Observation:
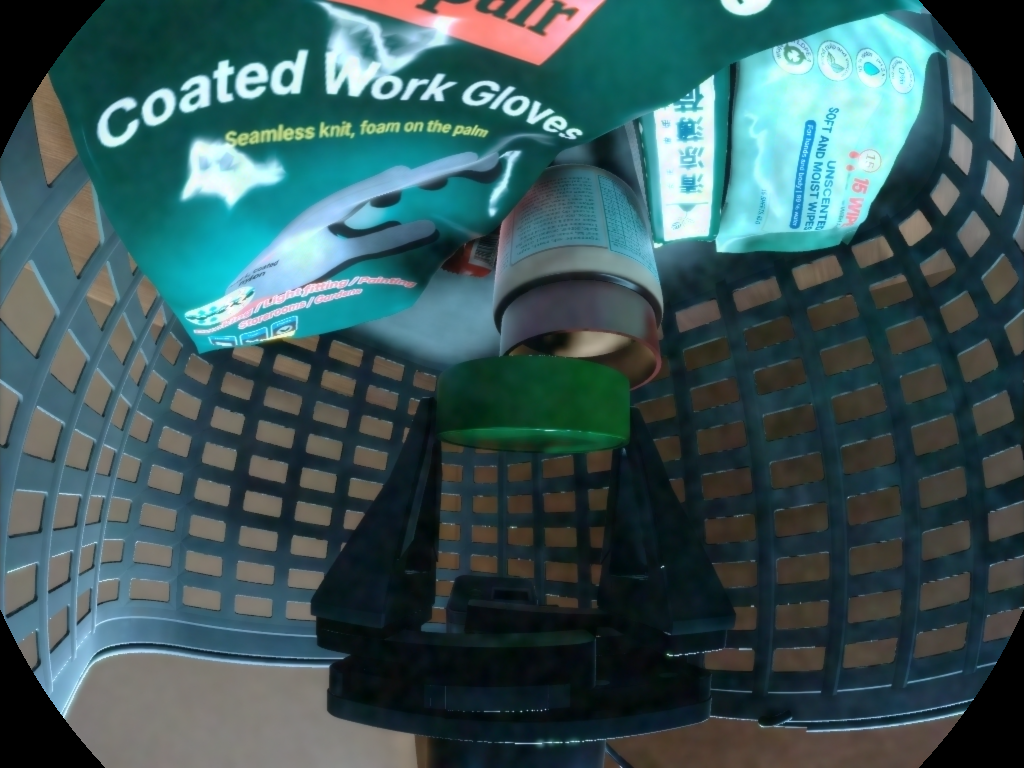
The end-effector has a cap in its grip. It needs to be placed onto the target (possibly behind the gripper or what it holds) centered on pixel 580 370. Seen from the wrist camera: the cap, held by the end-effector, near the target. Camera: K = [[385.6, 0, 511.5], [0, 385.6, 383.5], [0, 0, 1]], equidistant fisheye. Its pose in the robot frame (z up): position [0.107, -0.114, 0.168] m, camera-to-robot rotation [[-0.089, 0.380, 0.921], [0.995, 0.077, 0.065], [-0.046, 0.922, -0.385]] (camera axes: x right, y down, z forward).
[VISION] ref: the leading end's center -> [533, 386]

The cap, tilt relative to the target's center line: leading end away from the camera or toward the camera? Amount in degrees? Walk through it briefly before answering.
If it were straight, the cap would be seen about 68° from end-on
It's seen about 75° from end-on
Its back end leans 75 - 68 = 7° away from the camera, so its leading end points toward the camera
Final answer: toward, 7 degrees
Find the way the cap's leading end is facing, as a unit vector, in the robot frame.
[-0.13, -0.01, -0.99]
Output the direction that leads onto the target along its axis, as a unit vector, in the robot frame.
[0.00, 0.00, -1.00]
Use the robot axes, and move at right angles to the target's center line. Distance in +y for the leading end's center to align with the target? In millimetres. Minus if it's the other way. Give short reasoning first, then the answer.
Move right ≈ 16.7 mm, along [-0.20, 0.98, 0.00]
Move away from the camera ≈ 1.0 mm, along [0.98, 0.20, 0.00]
y: 16.7 × 0.98 + 1.0 × 0.2 = 16.6 mm
Final answer: 16.6
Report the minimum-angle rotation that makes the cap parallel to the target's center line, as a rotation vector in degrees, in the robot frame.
[1, -7, 0]
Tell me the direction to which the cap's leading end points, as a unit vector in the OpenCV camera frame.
[0.04, -0.96, 0.27]
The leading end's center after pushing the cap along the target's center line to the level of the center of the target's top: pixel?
[534, 369]
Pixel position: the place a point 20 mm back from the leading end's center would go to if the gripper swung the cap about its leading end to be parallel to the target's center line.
[532, 441]
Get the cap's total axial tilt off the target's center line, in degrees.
7 degrees
